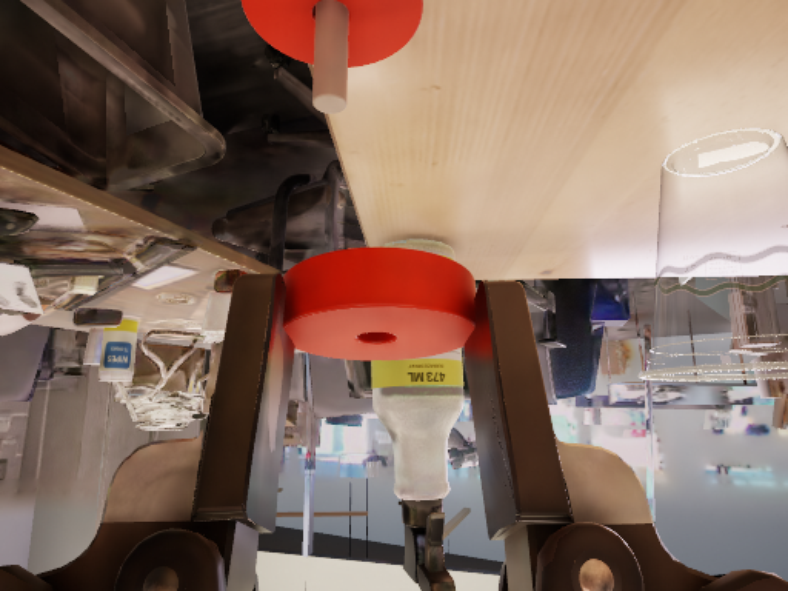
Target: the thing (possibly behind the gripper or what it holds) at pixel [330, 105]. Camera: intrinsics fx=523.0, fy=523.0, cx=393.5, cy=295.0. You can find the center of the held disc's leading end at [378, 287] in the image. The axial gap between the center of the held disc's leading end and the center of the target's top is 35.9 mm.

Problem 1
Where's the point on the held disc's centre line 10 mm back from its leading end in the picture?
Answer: [378, 337]

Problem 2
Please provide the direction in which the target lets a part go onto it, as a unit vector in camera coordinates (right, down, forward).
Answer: [-0.01, -0.98, 0.21]

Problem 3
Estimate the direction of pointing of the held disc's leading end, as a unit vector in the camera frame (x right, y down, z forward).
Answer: [-0.02, -0.94, 0.35]

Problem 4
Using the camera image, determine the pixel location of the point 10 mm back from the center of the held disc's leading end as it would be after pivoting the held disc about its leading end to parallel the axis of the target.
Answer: [378, 338]

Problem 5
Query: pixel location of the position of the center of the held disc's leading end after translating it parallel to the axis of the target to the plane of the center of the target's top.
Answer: [378, 118]

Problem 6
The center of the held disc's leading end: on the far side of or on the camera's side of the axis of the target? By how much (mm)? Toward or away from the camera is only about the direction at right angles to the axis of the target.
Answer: 4 mm to the far side

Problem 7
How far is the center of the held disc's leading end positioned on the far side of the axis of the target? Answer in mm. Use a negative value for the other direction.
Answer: 4

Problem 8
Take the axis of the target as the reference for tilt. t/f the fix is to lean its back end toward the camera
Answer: false

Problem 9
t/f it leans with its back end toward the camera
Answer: true

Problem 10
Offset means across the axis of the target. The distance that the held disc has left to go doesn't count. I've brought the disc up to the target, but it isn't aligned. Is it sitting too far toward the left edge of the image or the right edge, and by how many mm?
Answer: The right edge, 10 mm

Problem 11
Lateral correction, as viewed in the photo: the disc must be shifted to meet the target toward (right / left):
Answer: Left
